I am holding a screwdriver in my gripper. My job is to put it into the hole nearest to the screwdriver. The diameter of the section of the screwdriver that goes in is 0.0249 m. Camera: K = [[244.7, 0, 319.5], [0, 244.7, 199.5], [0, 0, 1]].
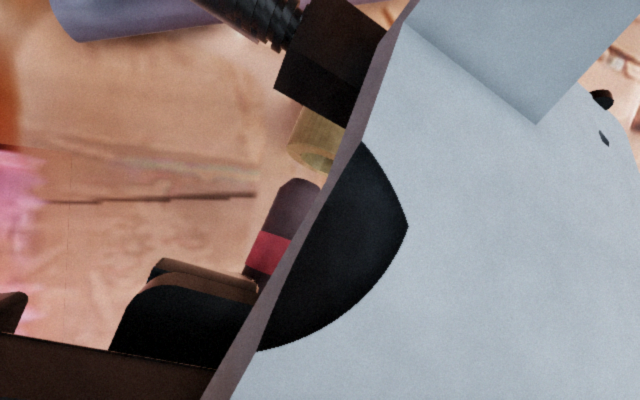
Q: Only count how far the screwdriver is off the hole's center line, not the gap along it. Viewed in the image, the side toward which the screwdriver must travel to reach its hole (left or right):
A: Right
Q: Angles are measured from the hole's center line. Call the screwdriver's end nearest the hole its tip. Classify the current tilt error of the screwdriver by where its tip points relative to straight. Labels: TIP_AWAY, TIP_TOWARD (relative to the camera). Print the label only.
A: TIP_AWAY
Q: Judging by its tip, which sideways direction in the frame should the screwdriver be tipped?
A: Right
